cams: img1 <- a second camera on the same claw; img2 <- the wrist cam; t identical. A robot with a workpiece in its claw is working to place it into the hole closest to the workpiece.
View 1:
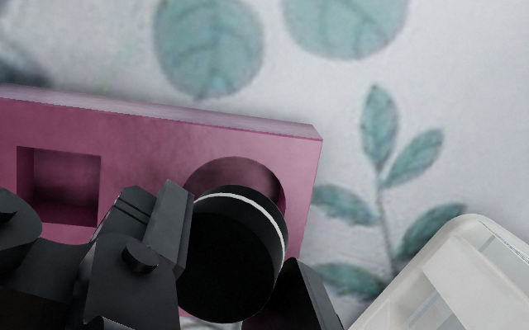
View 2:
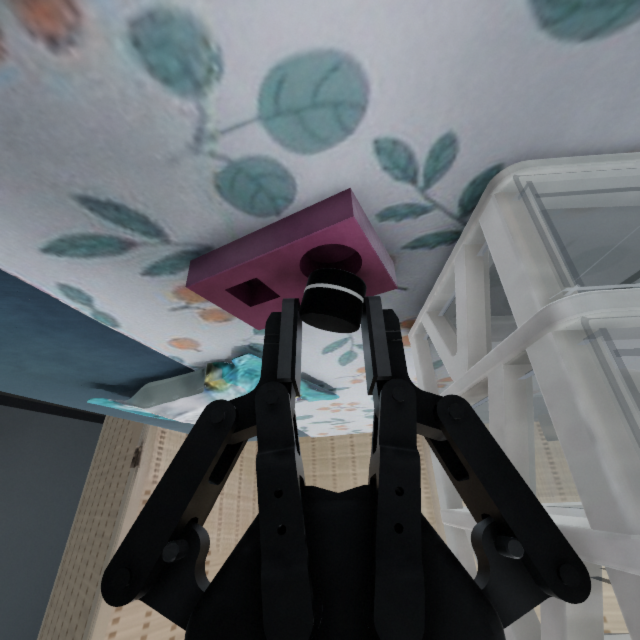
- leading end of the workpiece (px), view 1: [238, 230]
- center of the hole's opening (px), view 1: [232, 207]
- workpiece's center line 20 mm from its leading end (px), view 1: [213, 270]
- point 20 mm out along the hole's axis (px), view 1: [235, 242]
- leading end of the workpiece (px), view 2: [338, 280]
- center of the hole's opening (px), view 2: [330, 265]
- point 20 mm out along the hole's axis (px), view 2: [333, 302]
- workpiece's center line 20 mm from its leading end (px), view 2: [328, 321]
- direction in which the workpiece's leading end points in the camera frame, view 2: [0.22, -0.93, 0.28]
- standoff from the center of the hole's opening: 7.4 mm
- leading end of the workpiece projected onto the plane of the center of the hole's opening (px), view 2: [337, 267]
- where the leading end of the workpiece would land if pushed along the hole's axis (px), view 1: [237, 218]
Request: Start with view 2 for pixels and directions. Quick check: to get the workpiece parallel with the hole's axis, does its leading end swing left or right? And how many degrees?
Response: left, 16°
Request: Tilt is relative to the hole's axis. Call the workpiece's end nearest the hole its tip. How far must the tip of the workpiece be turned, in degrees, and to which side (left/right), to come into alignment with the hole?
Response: 16 degrees, left
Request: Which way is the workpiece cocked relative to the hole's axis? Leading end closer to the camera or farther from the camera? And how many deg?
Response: closer, 10°
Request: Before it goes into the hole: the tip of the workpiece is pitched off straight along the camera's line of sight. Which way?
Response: Toward the lens
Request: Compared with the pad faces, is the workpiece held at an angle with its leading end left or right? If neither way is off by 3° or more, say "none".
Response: right
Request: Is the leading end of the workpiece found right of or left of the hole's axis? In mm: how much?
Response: right, 2.9 mm
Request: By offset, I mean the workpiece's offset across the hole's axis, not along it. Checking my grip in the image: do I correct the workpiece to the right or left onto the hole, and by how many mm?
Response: Left, 2.9 mm
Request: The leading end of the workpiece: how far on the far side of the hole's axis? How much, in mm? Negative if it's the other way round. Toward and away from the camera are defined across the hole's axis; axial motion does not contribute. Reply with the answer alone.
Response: 2.2
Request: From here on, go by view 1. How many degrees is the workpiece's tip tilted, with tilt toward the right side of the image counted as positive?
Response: 19°
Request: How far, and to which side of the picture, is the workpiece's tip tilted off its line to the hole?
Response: 19° to the right
